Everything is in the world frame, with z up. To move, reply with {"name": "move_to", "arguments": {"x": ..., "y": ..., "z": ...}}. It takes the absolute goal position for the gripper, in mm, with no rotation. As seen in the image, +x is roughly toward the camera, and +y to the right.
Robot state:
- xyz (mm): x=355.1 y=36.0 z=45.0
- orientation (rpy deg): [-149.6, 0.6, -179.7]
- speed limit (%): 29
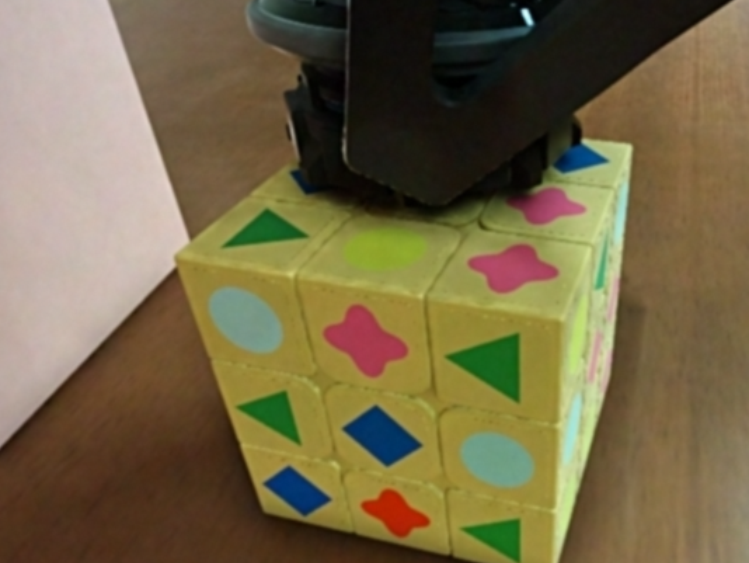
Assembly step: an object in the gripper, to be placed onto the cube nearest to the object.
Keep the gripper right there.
{"name": "move_to", "arguments": {"x": 355.1, "y": 36.0, "z": 45.0}}

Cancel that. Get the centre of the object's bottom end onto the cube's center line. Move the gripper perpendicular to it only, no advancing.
{"name": "move_to", "arguments": {"x": 369.6, "y": 35.0, "z": 45.0}}
